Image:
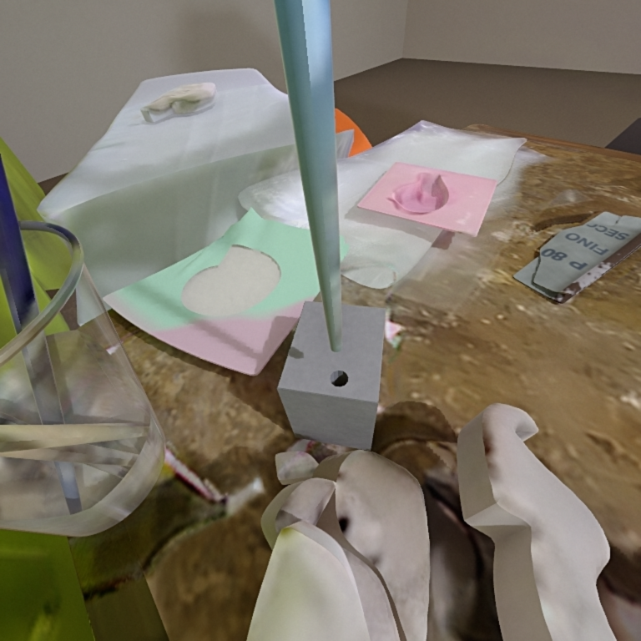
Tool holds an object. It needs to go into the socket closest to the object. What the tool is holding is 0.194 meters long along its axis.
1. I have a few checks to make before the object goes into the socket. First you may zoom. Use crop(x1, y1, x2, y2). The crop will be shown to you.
crop(260, 230, 420, 390)
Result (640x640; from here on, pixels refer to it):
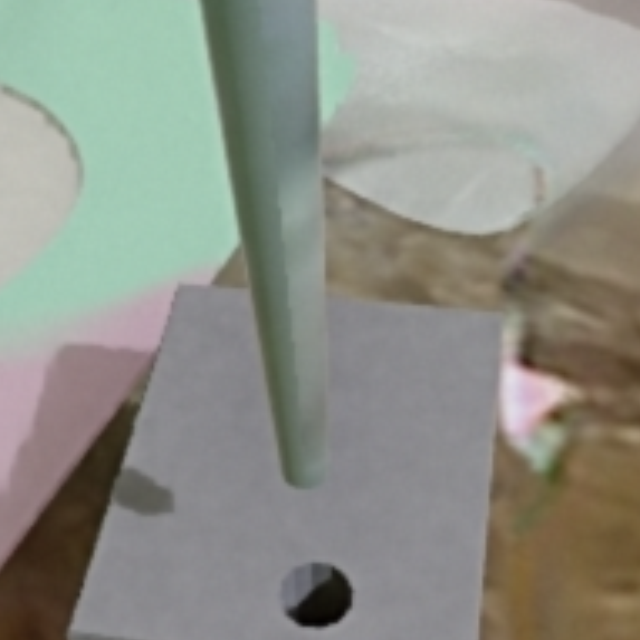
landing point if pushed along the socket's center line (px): x=311, y=589
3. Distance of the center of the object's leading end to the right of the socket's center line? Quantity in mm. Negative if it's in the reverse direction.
-0.3
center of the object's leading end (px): x=305, y=469
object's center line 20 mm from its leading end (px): x=288, y=271
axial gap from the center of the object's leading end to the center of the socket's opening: 16.9 mm
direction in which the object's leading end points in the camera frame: [0.09, 0.66, 0.75]
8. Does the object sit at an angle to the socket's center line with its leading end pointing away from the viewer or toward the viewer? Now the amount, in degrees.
1° toward
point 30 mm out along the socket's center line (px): x=303, y=356
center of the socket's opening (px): x=315, y=594
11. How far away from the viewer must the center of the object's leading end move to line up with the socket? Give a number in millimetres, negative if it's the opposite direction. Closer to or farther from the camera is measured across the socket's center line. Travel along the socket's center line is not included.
-0.5
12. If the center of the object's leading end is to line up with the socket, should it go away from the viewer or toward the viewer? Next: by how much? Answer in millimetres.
0.5 mm toward
